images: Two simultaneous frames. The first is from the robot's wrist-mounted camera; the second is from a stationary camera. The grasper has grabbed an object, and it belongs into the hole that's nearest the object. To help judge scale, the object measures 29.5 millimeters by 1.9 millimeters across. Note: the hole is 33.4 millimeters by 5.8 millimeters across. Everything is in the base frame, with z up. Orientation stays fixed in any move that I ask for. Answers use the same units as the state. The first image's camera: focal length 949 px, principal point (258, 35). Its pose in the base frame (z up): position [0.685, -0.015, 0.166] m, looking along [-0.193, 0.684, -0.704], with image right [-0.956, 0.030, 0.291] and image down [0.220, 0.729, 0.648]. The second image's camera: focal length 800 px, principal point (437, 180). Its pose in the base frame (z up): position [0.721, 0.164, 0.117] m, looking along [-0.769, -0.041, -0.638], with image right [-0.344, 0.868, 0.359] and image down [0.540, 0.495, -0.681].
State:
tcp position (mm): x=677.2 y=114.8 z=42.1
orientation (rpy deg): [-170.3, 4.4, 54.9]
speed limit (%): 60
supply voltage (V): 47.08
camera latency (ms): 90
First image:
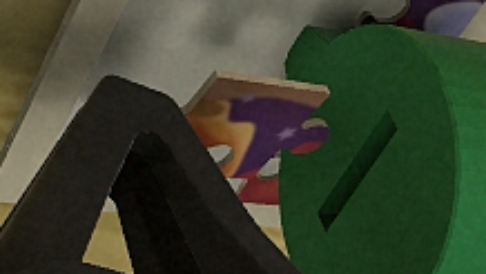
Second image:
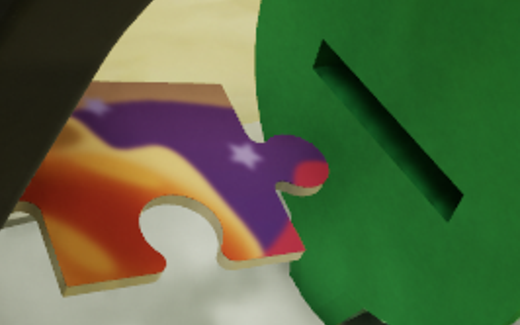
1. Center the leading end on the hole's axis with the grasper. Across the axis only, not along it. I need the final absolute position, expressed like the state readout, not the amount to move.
x=678.3 y=116.9 z=49.5

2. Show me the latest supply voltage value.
47.08 V
